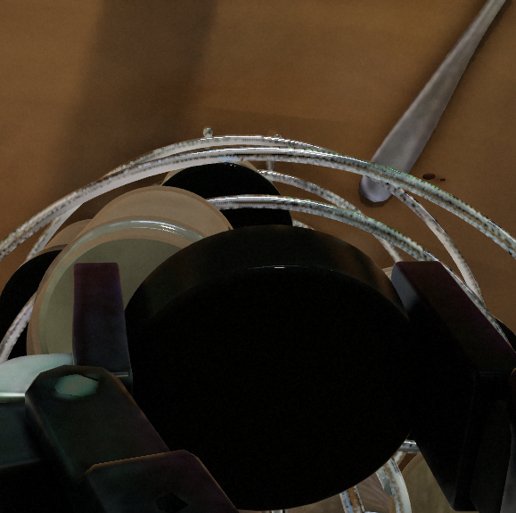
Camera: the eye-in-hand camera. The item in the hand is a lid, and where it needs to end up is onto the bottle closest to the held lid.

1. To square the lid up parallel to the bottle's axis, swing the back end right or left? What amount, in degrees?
left, 6 deg
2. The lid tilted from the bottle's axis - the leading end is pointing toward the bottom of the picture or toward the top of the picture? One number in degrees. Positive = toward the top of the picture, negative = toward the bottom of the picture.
+22
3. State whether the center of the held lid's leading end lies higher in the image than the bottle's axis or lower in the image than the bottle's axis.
higher
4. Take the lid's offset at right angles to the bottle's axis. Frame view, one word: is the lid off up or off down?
up
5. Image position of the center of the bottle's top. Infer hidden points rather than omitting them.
[141, 331]
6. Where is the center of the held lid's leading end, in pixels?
[259, 350]
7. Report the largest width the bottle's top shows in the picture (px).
222 px
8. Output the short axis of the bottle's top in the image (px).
214 px
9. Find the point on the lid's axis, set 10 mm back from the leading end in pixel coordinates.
[269, 390]
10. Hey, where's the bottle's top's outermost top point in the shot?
[142, 220]
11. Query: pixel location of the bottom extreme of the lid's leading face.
[248, 461]
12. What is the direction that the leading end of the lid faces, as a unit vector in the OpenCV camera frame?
[0.00, -0.51, 0.86]
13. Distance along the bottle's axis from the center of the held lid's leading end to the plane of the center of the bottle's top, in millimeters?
Hard to tell from nearly end-on: probably 27 to 49 mm. A side view would help.
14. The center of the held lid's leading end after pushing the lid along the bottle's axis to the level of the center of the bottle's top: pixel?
[250, 308]
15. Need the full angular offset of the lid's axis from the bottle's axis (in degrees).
23 deg
